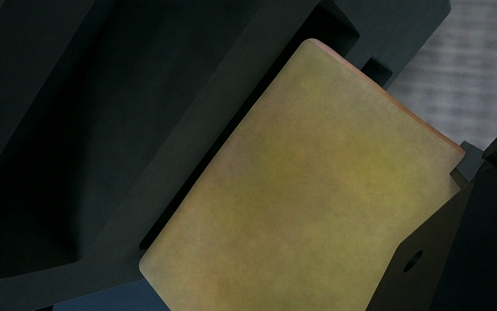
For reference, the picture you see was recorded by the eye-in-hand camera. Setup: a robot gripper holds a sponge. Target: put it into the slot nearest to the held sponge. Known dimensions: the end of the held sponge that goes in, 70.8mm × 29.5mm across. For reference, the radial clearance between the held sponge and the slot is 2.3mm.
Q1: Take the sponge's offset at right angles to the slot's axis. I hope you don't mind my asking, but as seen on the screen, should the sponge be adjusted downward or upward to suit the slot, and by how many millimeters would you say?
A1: Upward, 6 mm
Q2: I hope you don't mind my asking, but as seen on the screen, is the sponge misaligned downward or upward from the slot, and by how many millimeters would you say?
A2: Downward, 6 mm
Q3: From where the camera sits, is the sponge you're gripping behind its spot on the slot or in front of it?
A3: In front
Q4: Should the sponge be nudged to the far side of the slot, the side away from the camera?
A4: Yes
